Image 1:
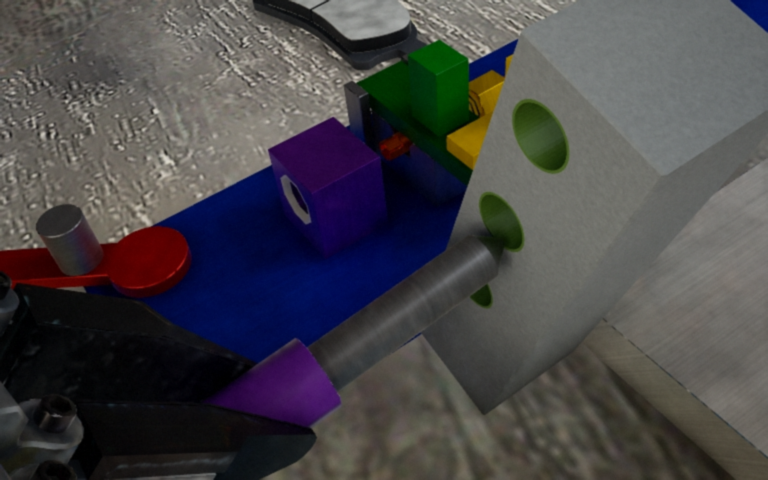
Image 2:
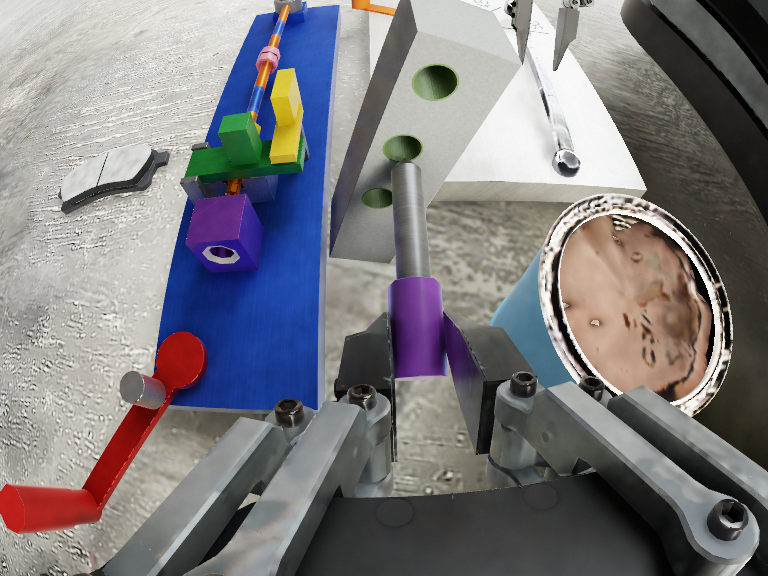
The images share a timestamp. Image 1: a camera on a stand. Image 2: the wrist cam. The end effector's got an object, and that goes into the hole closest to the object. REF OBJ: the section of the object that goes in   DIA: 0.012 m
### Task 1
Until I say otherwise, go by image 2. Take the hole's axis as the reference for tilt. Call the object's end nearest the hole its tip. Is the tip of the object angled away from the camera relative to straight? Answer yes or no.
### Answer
no
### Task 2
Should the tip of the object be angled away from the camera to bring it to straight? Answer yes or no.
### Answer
yes
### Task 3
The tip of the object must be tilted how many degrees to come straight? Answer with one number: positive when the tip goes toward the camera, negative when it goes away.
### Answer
-6°
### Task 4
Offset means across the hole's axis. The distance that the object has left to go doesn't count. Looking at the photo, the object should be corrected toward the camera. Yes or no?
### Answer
Yes
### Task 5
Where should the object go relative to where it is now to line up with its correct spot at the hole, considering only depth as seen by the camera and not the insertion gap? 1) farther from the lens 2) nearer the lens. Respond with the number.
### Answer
2
